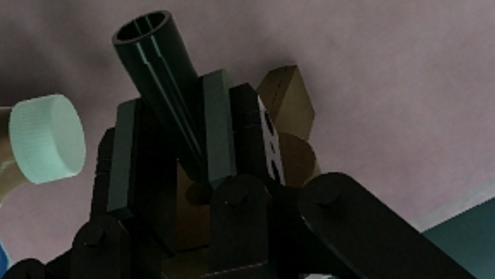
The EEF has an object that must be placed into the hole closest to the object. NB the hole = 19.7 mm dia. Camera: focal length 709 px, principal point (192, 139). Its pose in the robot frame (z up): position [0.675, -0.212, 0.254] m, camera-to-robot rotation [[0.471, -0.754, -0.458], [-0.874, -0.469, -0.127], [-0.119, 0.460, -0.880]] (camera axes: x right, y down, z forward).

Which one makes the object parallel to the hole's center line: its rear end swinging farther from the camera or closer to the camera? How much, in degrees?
6.0 degrees farther
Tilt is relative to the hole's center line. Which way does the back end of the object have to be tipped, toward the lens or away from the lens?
Away from the lens
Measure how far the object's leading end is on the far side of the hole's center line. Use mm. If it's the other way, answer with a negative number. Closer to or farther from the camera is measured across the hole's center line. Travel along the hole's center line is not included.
-13.7
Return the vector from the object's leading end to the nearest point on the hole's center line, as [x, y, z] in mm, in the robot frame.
[-3.4, 2.8, -13.0]
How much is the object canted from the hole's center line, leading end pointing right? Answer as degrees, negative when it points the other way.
1.4
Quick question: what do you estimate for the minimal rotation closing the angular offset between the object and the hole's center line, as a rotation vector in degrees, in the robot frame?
[-5, 4, 0]
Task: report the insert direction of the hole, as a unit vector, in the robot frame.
[-0.63, -0.78, 0.00]
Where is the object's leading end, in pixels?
(209, 167)
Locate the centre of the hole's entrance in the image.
(216, 185)
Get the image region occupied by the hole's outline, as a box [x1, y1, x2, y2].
[184, 166, 247, 205]
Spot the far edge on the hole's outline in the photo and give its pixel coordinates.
(210, 171)
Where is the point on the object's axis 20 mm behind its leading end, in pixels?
(179, 106)
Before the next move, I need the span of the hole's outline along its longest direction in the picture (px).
68
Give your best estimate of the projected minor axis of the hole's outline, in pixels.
31
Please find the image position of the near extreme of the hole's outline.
(222, 200)
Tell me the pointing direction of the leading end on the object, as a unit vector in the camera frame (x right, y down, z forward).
[0.39, 0.79, 0.48]
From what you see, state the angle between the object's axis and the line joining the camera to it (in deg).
58.6
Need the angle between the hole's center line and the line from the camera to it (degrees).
63.1
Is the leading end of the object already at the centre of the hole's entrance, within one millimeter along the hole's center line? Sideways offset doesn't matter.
No
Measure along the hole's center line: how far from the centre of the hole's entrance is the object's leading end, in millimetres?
12.7 mm
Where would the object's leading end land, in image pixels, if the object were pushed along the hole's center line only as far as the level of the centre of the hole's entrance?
(226, 205)
